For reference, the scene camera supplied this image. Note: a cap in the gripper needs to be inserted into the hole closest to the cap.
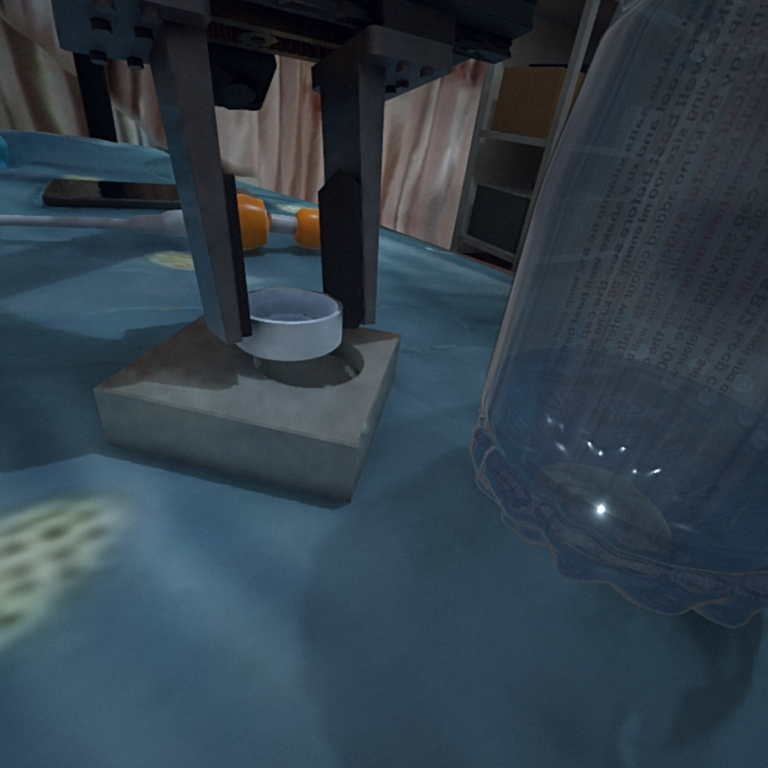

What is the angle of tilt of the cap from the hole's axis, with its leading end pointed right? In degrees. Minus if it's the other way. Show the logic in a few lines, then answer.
Leading end at (288, 339)
10 mm back along its center line: (288, 310)
If it were straight, that would be at (288, 310)
The difference has a component of 0.6 px left
At about 3.24 px/mm, that's 0.6 / 3.24 = 0.2 mm
Its top leans asin(0.2 / 10) = 1° that way, so its leading end points right
So: +1

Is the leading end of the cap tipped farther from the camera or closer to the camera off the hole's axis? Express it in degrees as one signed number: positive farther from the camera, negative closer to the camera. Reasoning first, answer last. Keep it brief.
Leading end at (288, 339)
10 mm back along its center line: (288, 310)
If it were straight, that would be at (288, 310)
The difference has a component of 0.8 px farther from the camera
At about 1.26 px/mm, that's 0.8 / 1.26 = 0.6 mm
Its top leans asin(0.6 / 10) = 3° that way, so its leading end points closer to the camera
So: -3

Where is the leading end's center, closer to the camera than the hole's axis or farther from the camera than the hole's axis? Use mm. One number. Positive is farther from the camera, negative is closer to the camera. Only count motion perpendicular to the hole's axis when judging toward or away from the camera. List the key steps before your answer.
Leading end at (288, 339), hole at (310, 358)
Gap along the axis ≈ 4.6 mm
Pushed straight in, it lands at (288, 351)
Its miss has a component of 6.1 px farther from the camera
Scale that way ≈ 1.46 px/mm
Offset = 6.1 / 1.46 = 4.2 mm
So: +4.2
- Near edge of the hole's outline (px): (310, 388)
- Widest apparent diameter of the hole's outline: 111 px
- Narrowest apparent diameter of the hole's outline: 53 px
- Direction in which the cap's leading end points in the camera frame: [-0.09, 0.88, 0.47]
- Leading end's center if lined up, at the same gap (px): (310, 345)
